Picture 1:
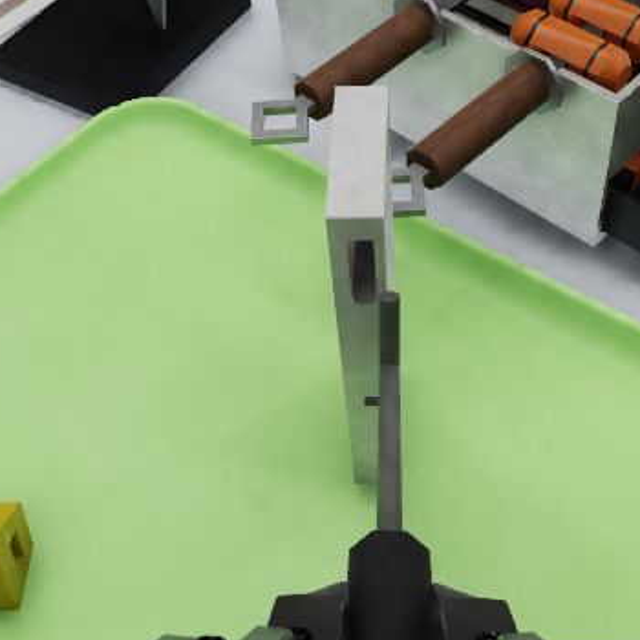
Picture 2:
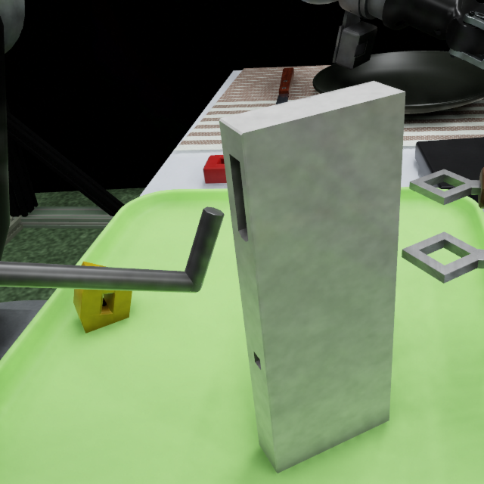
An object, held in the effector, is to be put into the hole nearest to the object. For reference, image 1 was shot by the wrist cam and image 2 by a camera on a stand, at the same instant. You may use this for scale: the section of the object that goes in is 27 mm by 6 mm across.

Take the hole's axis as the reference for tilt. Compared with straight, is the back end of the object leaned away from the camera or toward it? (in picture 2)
Toward the camera

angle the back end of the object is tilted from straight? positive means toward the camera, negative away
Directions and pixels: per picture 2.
+15°

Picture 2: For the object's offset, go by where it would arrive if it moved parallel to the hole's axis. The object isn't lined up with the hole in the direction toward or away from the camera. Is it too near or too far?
Too near

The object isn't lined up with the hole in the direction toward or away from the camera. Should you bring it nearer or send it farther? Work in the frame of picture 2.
Farther

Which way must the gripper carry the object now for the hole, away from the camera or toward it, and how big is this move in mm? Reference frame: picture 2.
Away from the camera, 1.8 mm.

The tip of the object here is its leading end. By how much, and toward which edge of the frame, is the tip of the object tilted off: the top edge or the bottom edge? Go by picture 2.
20° toward the bottom edge

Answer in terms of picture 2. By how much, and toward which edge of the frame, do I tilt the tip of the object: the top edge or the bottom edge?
20° toward the top edge

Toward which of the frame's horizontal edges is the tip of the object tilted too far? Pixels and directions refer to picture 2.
Toward the bottom edge

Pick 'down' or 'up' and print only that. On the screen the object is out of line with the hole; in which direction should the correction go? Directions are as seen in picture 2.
up
